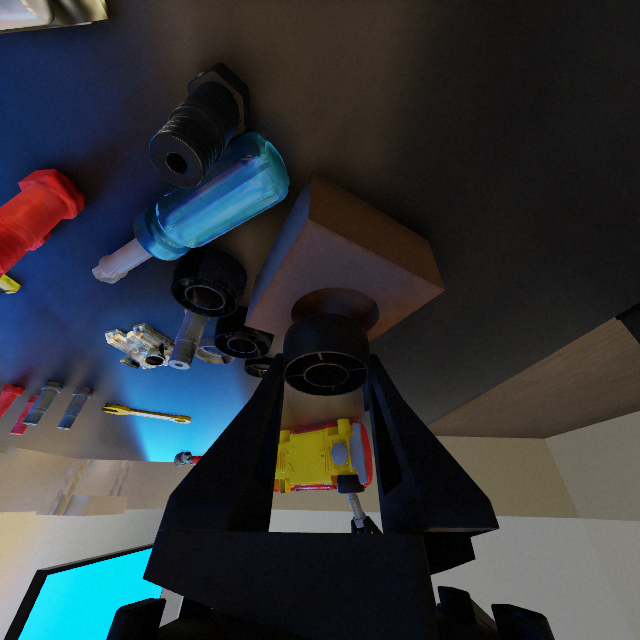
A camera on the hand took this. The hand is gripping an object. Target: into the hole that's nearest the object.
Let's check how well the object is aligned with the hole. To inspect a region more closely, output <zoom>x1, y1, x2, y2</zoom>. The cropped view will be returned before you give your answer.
<zoom>220, 240, 420, 440</zoom>
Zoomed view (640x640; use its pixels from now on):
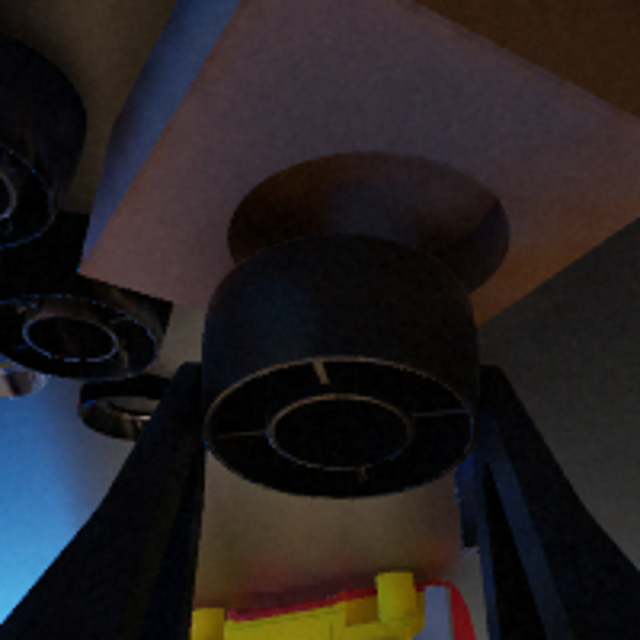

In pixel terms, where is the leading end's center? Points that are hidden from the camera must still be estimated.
(339, 322)

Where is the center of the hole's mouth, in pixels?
(367, 247)

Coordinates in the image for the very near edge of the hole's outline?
(370, 151)

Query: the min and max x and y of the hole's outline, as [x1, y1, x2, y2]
[228, 151, 509, 320]

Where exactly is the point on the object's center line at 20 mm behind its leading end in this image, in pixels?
(340, 420)

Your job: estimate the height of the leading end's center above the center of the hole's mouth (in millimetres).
9.9 mm

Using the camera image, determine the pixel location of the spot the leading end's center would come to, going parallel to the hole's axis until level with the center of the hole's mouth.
(339, 276)

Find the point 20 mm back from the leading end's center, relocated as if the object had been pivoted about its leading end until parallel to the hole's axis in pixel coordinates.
(338, 427)

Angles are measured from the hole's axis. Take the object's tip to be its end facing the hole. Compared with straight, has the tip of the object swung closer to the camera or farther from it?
farther

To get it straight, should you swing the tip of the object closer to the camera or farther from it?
closer

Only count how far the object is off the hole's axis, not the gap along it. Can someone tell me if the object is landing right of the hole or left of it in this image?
It's landing left of it.

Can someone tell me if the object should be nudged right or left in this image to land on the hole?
It should be nudged right.

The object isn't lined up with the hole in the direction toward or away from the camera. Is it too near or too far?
Too far

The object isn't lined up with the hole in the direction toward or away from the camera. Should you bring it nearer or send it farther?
Nearer
